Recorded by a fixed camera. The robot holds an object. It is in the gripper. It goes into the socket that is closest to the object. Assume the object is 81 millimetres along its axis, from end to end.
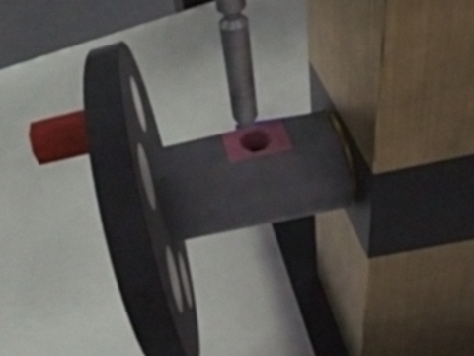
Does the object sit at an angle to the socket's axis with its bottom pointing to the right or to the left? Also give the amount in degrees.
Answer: Left, 1°
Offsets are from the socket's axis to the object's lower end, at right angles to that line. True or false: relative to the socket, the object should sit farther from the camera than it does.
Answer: True
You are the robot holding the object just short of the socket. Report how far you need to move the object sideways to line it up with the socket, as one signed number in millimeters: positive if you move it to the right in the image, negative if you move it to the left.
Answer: +1.7 mm
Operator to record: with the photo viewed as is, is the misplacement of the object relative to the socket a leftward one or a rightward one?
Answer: Leftward
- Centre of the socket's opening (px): (255, 140)
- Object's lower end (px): (246, 124)
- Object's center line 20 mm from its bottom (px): (238, 60)
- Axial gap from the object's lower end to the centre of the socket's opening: 9.4 mm
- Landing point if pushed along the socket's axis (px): (250, 150)
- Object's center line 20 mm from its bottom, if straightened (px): (236, 60)
